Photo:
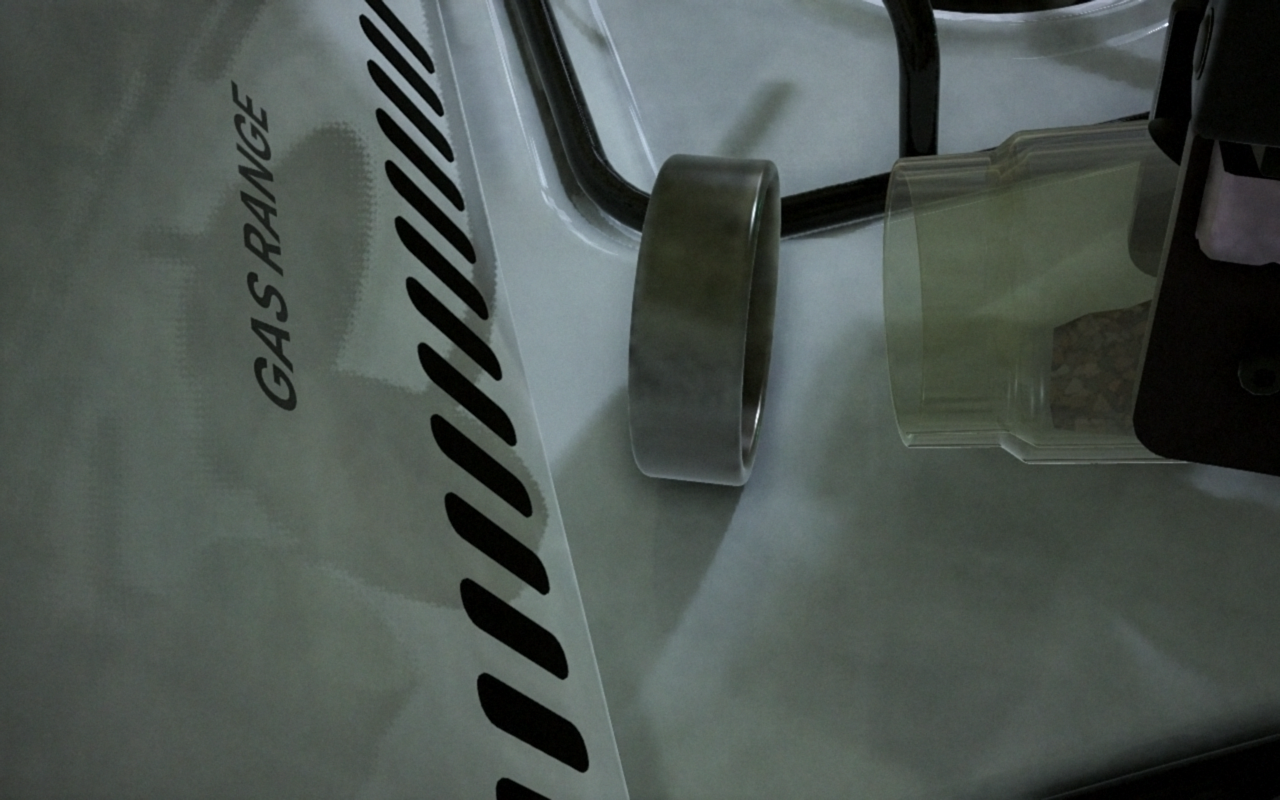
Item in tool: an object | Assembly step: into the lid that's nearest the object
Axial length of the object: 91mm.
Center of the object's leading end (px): [904, 304]
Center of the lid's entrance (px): [761, 324]
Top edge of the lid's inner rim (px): [774, 178]
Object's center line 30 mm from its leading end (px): [1146, 292]
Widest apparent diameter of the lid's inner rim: 289 px
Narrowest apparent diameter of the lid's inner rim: 26 px
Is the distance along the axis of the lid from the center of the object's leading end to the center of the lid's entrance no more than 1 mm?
No
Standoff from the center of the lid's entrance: 18.5 mm
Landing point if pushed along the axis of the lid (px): [764, 292]
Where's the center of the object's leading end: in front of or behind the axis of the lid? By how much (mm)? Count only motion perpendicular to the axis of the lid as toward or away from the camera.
Behind, 0.4 mm
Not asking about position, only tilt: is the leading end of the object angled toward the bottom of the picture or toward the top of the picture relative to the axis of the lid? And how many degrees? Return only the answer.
Down, 7 deg
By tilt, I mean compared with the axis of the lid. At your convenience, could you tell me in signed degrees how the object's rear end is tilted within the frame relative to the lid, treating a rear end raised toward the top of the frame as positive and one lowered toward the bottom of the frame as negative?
+7°
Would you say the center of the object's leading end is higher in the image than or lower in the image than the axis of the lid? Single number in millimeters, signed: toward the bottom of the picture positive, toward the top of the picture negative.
-4.3
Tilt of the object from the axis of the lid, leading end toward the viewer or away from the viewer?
Away
